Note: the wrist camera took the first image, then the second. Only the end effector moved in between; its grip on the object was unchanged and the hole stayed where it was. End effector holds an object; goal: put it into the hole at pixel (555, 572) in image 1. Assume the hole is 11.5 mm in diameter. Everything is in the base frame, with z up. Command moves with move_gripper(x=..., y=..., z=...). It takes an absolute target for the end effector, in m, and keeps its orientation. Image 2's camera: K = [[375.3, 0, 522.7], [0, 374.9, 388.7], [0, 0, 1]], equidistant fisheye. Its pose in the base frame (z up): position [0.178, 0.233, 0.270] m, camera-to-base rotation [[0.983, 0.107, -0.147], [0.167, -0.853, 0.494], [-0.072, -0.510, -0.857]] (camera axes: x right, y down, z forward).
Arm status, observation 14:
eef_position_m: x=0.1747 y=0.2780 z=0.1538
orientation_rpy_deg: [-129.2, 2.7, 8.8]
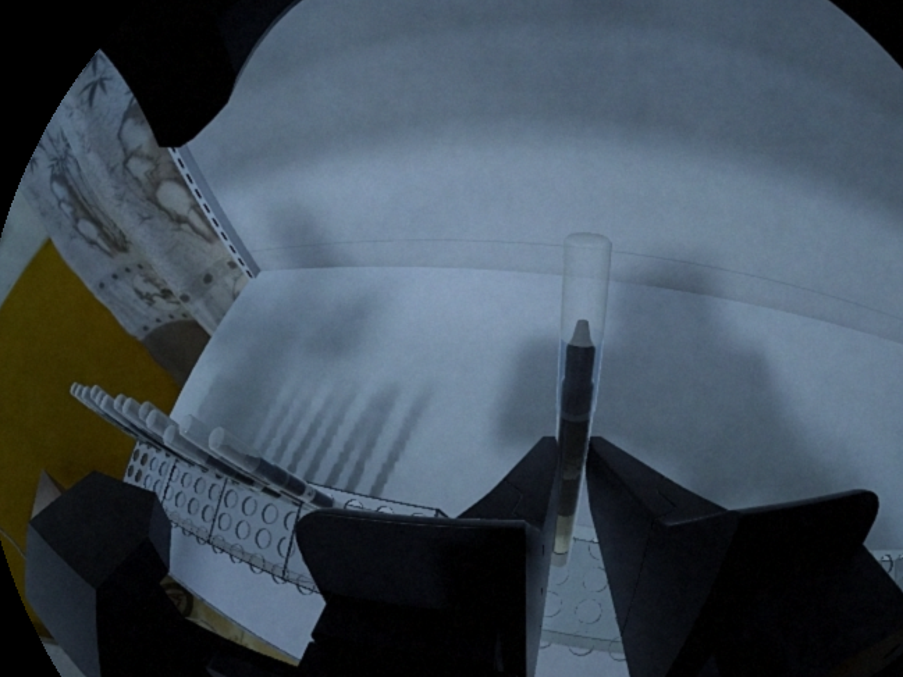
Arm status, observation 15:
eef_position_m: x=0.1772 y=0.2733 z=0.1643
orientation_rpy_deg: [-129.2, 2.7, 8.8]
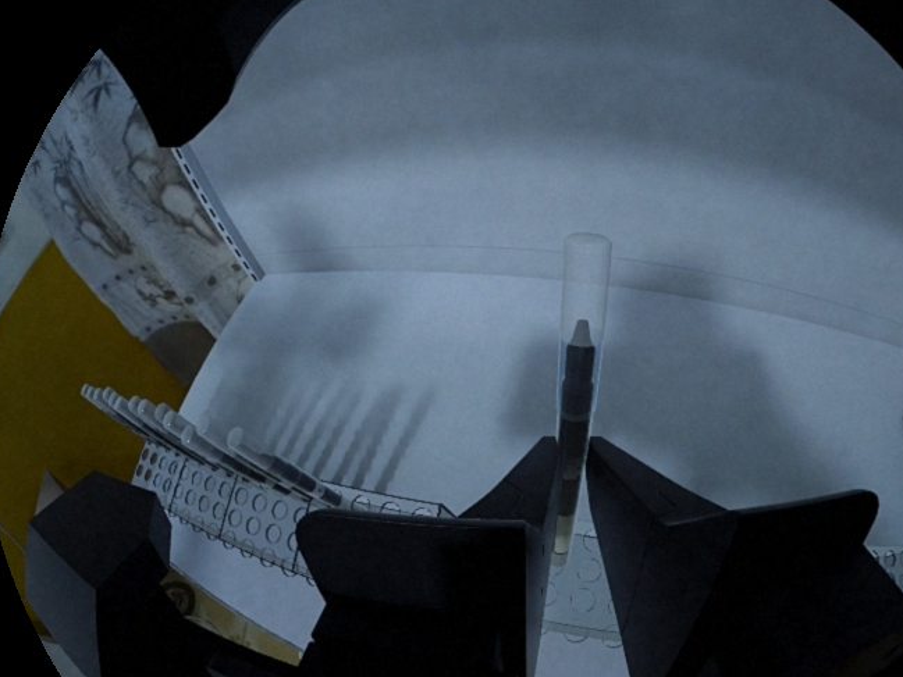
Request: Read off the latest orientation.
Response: [-129.2, 2.7, 8.8]

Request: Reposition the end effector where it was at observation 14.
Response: move_gripper(x=0.1747, y=0.2780, z=0.1538)

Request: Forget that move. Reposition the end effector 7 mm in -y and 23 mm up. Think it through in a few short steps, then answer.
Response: Now at x=0.1772 y=0.2733 z=0.1643
Move by x=0.0000 y=-0.0070 z=0.0230
x: 0.1772 + 0.0000 = 0.1772
y: 0.2733 - 0.0070 = 0.2663
z: 0.1643 + 0.0230 = 0.1873
So: move_gripper(x=0.1772, y=0.2663, z=0.1873)
